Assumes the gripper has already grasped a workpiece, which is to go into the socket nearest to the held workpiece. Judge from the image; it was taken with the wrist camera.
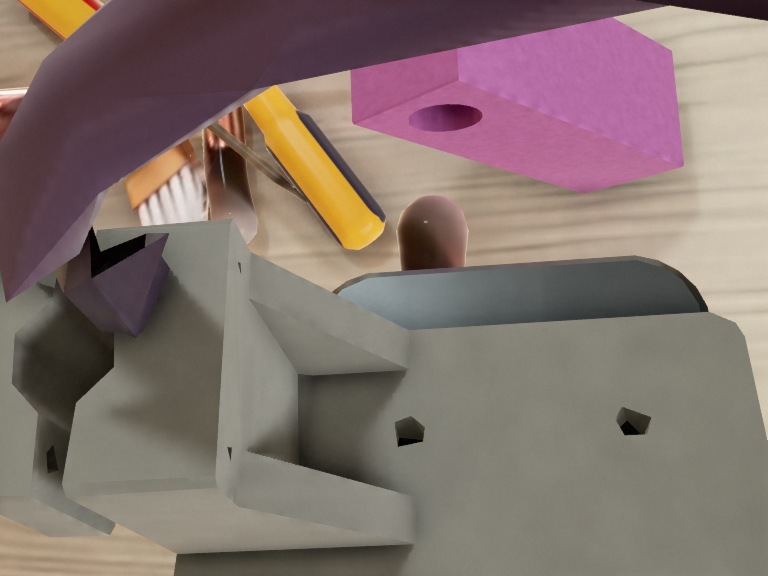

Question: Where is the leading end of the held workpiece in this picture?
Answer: [430, 197]
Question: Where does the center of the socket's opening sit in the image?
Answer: [445, 118]
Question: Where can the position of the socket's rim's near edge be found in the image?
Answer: [444, 104]
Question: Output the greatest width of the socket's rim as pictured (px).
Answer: 75
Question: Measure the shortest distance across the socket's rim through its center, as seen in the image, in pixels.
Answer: 27
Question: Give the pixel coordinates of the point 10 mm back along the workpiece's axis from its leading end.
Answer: [433, 239]
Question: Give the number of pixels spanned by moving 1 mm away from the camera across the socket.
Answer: 1.6
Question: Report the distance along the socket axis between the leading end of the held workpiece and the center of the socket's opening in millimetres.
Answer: 18.3 mm
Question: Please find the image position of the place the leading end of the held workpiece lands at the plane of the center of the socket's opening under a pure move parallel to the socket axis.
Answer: [426, 119]
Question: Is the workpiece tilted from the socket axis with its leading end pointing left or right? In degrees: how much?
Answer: 1 degree left
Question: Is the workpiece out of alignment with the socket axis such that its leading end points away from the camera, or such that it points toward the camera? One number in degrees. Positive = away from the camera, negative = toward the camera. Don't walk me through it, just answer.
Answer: 7
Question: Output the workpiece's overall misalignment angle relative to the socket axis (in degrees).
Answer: 7
